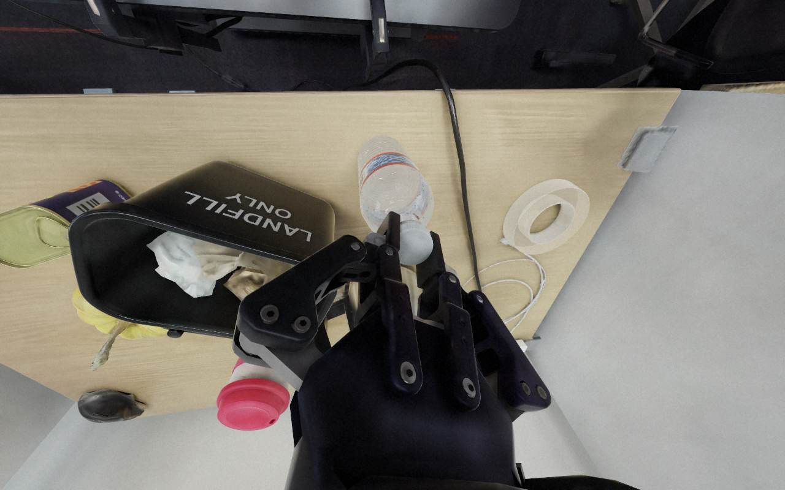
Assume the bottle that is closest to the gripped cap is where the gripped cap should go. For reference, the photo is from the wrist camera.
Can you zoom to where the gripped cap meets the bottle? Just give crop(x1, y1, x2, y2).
crop(370, 190, 470, 290)
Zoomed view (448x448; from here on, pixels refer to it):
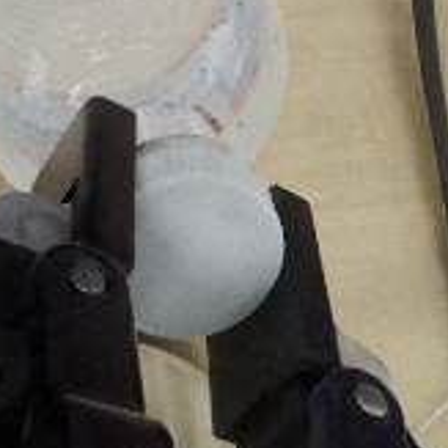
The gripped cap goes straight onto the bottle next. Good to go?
No. Tilt the gripped cap's rear end 8° further from the camera, pivoting on its leading end. Shift the gripped cap 0.002 m further from the camera. Then slide it straight on.
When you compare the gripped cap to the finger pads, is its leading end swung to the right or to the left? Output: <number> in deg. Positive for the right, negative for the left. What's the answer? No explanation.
0
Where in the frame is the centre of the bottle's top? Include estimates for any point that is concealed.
(166, 192)
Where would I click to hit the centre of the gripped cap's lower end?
(177, 221)
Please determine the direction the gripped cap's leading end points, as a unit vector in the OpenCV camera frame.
[-0.09, -0.47, 0.88]
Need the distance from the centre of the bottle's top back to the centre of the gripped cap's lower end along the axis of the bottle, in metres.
0.011
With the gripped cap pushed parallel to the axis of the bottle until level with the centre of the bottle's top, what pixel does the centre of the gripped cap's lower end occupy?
(163, 183)
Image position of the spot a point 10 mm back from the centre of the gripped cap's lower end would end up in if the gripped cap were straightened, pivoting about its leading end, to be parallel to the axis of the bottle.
(190, 261)
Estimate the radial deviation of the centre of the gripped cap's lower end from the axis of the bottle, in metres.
0.002
